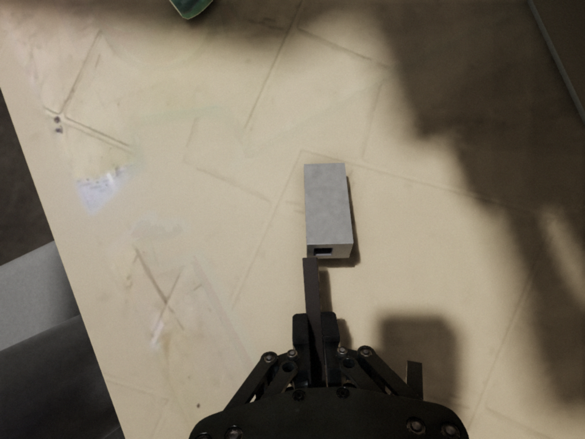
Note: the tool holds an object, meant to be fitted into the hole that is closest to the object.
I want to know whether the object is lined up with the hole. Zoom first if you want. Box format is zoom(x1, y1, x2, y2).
zoom(270, 240, 370, 340)
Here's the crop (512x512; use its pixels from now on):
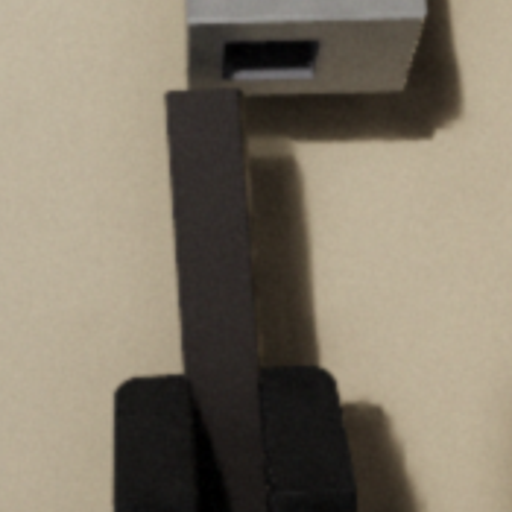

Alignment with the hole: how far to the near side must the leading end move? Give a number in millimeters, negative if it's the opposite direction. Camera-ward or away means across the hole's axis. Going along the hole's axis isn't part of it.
+0.6

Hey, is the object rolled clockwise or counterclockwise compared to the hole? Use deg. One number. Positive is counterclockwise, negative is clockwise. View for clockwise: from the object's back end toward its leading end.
+6

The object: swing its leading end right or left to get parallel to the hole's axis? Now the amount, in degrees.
right, 1°

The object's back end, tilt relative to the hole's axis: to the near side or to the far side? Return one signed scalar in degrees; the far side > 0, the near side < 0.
+21

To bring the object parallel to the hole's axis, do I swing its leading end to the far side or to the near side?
far side

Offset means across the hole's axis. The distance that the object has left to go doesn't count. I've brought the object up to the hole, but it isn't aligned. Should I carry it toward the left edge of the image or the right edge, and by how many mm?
The right edge, 7.0 mm

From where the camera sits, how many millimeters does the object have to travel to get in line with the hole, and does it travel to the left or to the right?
7.0 mm, to the right

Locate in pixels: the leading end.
(204, 89)

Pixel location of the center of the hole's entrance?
(269, 60)

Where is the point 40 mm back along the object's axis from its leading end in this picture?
(226, 482)

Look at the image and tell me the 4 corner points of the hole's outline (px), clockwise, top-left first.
(224, 42), (320, 39), (313, 78), (222, 80)

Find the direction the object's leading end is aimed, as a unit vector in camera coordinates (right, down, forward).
[-0.05, -0.99, 0.13]

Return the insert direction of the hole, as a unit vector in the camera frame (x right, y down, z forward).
[-0.01, -0.88, 0.48]

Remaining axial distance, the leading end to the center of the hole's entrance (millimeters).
2.7 mm

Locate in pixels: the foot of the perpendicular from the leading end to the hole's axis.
(271, 84)

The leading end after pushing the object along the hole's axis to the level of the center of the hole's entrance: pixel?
(203, 65)
